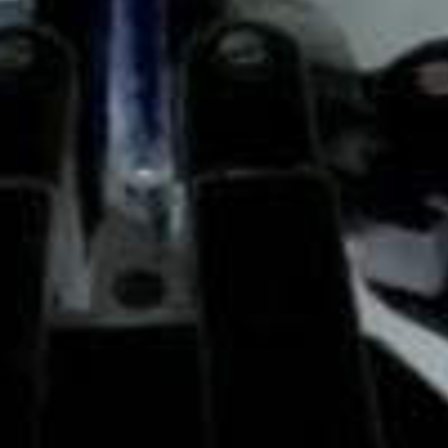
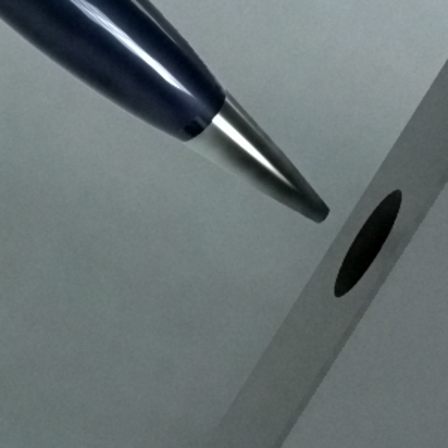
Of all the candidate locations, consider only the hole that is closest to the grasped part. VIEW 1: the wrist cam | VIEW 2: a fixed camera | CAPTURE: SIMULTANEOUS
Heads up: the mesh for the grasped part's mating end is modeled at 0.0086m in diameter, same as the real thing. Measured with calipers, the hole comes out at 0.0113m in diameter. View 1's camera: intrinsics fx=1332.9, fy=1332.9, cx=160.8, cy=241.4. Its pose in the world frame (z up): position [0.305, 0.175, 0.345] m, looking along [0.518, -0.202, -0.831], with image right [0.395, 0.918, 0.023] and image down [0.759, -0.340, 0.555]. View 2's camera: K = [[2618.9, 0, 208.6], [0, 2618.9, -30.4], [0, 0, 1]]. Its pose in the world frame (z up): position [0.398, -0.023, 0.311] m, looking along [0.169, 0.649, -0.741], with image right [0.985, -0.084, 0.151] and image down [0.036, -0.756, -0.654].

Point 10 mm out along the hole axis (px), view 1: (139, 259)
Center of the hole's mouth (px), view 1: (139, 289)
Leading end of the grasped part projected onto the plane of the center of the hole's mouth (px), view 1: (157, 270)
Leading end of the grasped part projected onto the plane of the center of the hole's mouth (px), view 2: (355, 235)
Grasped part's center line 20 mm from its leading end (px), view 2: (169, 87)
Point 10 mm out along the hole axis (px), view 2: (275, 187)
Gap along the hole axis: 4 mm
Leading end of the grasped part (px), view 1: (158, 260)
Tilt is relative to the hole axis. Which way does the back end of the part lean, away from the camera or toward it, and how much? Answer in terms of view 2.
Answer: Toward the camera, 15 degrees.
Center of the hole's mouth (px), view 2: (367, 243)
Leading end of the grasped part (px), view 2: (322, 215)
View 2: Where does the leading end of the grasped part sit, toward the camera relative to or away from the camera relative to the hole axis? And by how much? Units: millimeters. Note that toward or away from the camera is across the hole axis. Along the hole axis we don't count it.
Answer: 6 mm away
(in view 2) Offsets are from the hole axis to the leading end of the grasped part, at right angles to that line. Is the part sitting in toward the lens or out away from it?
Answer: out
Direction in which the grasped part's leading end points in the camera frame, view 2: [0.71, 0.61, 0.35]
